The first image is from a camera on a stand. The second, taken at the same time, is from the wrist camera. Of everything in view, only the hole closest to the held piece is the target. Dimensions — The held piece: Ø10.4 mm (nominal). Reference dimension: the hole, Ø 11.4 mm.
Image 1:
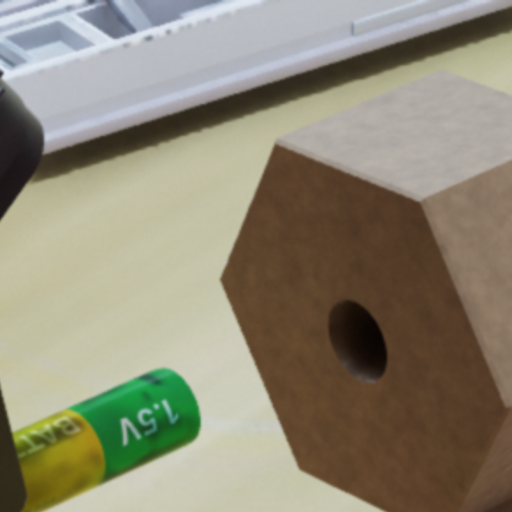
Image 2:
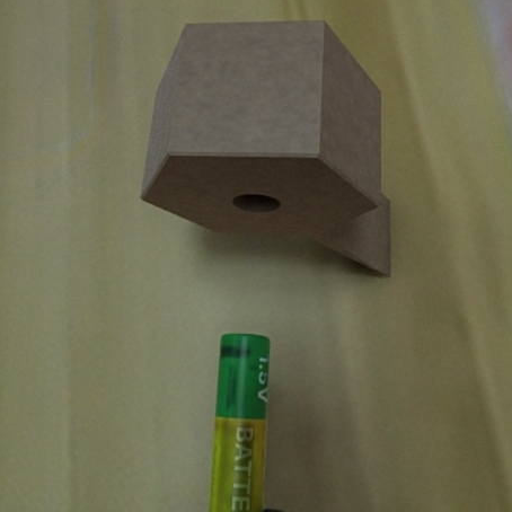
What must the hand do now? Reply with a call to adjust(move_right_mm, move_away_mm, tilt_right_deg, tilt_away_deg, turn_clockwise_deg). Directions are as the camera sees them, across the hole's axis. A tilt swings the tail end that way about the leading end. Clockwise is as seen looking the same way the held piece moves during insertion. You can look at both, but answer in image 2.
adjust(0.1, 2.9, -1, 1, 0)
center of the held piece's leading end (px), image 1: (176,405)
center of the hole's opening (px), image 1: (357,341)
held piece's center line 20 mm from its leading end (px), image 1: (53,460)
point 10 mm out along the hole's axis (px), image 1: (299,367)
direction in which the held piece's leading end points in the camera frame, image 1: [0.75, -0.34, 0.56]
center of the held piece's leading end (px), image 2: (245,335)
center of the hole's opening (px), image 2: (256,203)
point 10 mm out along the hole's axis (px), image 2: (253,244)
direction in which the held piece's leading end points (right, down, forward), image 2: [0.05, -0.95, 0.30]
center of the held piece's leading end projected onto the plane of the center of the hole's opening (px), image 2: (256,198)
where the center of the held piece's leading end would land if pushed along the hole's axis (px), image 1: (357,322)
